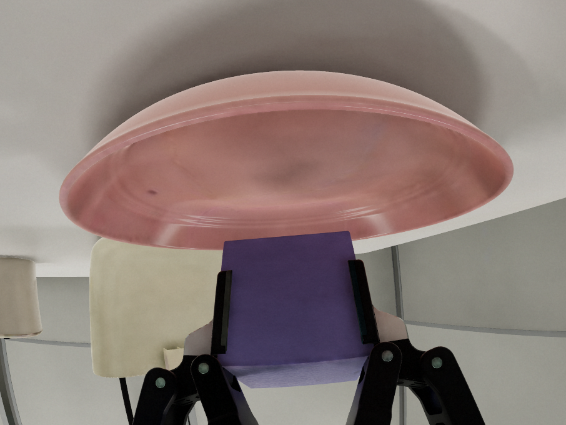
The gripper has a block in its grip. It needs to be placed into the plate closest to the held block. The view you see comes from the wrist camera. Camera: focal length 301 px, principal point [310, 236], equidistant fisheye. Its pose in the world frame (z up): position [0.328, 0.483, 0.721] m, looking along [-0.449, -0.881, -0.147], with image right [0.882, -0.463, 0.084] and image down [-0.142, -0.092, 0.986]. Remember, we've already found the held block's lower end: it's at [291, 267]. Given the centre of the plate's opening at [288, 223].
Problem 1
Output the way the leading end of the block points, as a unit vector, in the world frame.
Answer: [-0.23, -0.42, -0.88]

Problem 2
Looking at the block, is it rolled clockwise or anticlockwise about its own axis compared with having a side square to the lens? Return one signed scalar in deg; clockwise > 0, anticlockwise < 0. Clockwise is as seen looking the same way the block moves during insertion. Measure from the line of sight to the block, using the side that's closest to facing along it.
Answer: -3

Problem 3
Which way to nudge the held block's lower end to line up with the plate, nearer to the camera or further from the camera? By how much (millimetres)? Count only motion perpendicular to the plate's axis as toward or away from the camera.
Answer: Hard to tell from this view: somewhere between 32.0 mm nearer and 21.0 mm nearer. I'd look again from closer, or from another side.

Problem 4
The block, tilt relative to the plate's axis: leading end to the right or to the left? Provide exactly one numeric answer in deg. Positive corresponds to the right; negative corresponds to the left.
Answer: 1

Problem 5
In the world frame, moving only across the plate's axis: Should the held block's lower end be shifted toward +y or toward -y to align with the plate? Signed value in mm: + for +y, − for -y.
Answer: 20.1

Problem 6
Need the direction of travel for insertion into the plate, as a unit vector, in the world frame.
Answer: [0.00, 0.00, -1.00]

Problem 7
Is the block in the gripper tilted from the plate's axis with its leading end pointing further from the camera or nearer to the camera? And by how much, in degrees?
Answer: 29° further
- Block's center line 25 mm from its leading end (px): [293, 309]
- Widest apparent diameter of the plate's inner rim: 439 px
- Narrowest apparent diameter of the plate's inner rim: 132 px
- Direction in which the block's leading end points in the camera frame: [-0.08, -0.79, 0.60]
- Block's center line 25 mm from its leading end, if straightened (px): [294, 312]
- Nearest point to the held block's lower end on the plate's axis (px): [291, 264]
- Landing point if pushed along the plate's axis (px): [288, 232]
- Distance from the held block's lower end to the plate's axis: 23.7 mm
